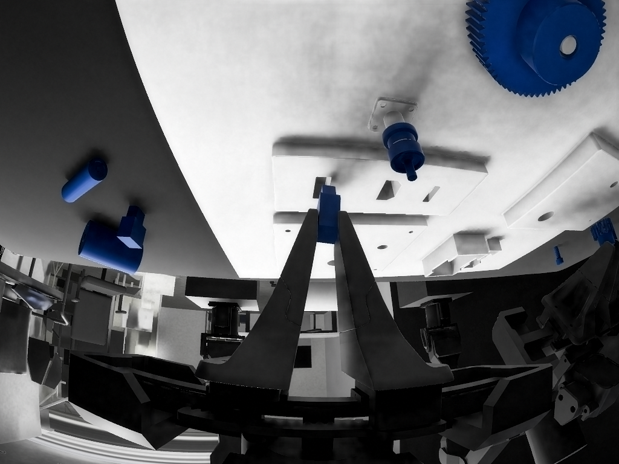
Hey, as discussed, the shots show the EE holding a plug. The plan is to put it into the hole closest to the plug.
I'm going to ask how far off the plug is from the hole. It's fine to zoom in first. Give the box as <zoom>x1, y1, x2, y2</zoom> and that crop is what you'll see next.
<zoom>250, 150, 370, 270</zoom>
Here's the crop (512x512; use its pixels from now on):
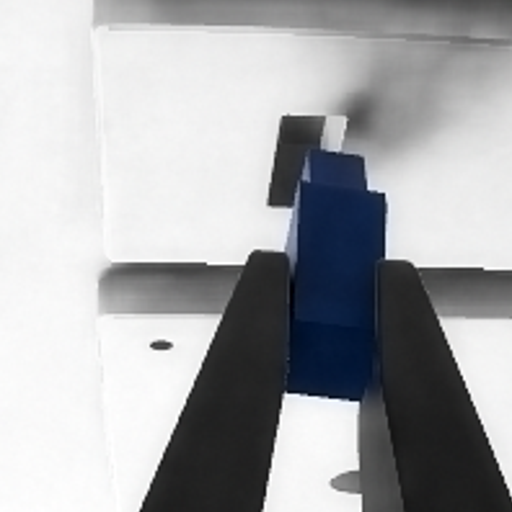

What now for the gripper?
Swing the plug's tail end 24.6 deg further from the camera, pivoting on its leading end. Twist it 4.3 deg anticlockwise, as seen from its tail end. Move the plug 2 mm to the left. Then slide it straight in.

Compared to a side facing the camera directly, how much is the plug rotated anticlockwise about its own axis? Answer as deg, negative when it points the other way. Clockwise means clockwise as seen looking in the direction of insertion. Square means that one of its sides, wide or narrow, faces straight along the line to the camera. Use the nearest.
-13.4

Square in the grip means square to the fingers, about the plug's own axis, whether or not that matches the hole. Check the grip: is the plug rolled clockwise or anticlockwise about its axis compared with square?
Clockwise
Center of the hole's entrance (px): (304, 164)
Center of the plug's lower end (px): (321, 218)
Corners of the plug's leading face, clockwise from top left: (308, 147), (364, 156), (332, 283), (281, 275)
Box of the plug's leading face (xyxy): [281, 147, 364, 283]
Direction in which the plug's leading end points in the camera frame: [0.02, -0.64, 0.77]
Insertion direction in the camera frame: [-0.03, -0.90, 0.43]
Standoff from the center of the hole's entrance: 8 mm
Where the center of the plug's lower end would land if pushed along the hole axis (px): (317, 164)
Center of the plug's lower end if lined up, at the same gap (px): (308, 218)
